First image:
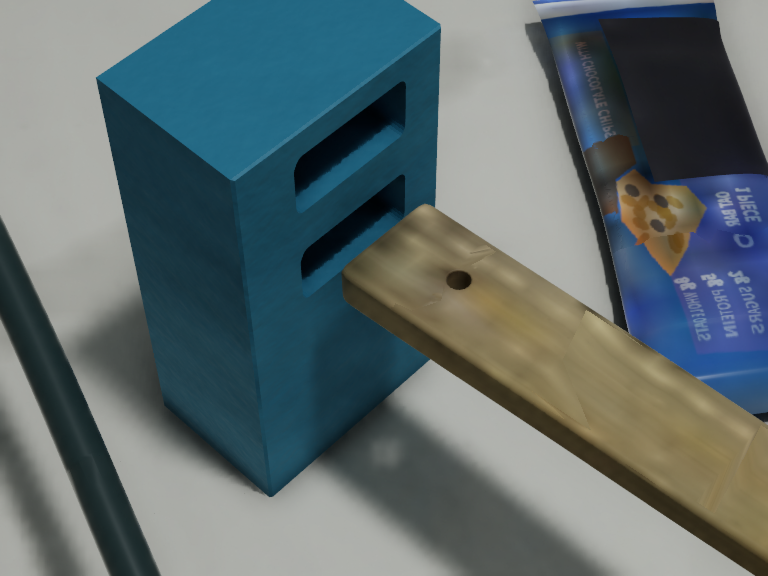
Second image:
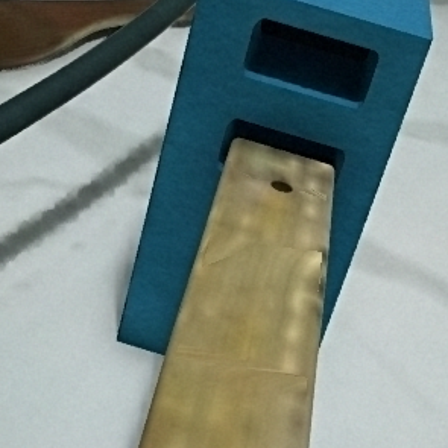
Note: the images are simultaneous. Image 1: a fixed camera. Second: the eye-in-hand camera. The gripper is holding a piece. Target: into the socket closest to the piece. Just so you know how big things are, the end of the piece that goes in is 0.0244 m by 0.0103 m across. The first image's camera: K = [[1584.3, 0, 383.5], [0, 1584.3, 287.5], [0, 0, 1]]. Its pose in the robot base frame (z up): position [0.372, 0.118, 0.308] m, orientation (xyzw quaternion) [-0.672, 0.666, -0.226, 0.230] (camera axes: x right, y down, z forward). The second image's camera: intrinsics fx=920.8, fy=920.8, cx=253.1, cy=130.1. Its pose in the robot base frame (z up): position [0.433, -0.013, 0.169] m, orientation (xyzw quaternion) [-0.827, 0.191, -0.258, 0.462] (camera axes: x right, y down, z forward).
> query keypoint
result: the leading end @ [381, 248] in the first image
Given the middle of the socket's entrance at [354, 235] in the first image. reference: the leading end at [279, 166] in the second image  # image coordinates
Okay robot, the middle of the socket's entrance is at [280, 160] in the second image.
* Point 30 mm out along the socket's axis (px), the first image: [467, 320]
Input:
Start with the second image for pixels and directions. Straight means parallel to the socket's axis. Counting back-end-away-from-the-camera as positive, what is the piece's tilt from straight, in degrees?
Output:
-1.6 degrees
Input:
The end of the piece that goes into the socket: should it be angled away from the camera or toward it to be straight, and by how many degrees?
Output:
Toward the camera, 1.6°
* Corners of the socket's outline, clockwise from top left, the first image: [299, 253], [405, 170], [404, 219], [303, 301]
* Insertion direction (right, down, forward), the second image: [0.14, -0.42, 0.90]
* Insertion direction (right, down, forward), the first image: [-0.72, -0.55, 0.42]
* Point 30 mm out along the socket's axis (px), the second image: [263, 224]
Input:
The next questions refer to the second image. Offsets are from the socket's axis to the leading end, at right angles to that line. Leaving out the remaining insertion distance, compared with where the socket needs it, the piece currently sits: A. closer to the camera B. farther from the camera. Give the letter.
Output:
A
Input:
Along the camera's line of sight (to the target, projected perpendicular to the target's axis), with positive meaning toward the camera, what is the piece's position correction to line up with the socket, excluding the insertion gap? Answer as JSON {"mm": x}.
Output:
{"mm": -2.2}
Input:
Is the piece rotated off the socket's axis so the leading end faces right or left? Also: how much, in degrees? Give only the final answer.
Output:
0.9° left
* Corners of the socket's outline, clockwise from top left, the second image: [229, 116], [347, 151], [329, 203], [214, 169]
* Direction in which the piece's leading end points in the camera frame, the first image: [-0.73, -0.52, 0.44]
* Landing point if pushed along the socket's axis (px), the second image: [283, 152]
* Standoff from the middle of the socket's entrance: 7.3 mm
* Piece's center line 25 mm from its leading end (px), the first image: [479, 316]
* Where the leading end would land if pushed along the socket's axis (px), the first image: [354, 228]
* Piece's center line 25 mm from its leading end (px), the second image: [267, 219]
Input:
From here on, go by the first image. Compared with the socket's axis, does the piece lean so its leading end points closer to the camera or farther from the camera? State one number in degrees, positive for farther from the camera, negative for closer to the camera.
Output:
1.0
